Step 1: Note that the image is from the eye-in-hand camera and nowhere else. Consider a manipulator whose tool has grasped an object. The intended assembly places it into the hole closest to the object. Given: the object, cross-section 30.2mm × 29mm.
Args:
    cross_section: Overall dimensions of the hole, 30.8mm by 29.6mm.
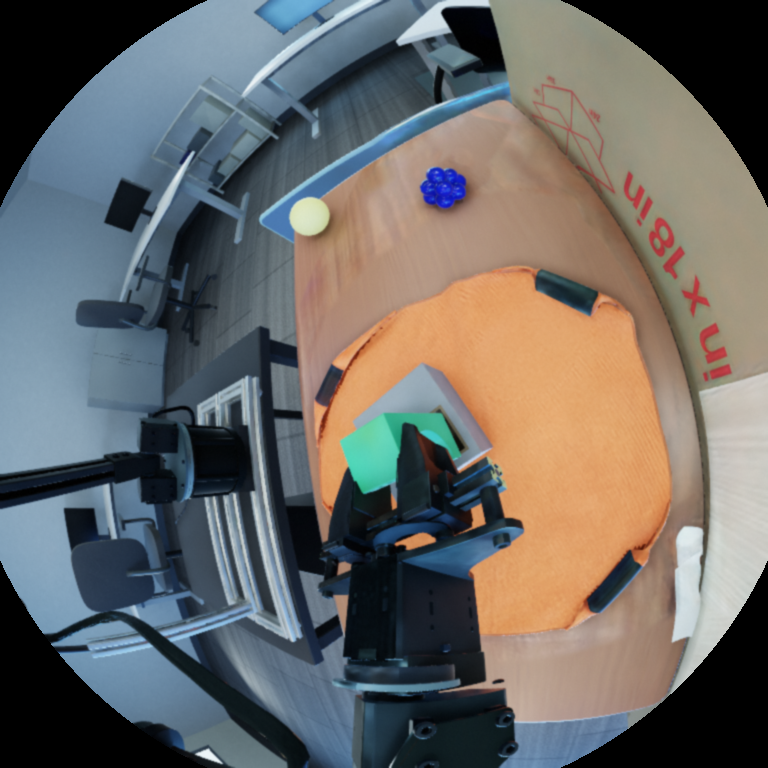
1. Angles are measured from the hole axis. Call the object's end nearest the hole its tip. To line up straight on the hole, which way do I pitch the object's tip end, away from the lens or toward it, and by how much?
Away from the lens, 5.1°
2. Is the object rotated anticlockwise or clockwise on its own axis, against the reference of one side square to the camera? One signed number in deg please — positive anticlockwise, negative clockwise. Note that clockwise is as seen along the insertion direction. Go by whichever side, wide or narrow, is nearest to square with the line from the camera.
14.7
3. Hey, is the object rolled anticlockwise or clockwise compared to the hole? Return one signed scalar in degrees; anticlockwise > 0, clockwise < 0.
-7.7
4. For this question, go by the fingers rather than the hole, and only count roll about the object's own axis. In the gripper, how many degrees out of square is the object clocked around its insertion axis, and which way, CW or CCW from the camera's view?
5.8° CW
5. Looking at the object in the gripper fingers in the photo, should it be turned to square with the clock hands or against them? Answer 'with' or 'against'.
against
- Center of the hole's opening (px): (433, 441)
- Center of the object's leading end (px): (431, 445)
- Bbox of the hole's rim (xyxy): [403, 408, 465, 473]
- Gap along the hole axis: 0.4 cm
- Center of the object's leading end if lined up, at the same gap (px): (430, 442)
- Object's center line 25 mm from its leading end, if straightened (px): (414, 447)
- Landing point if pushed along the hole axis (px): (434, 444)
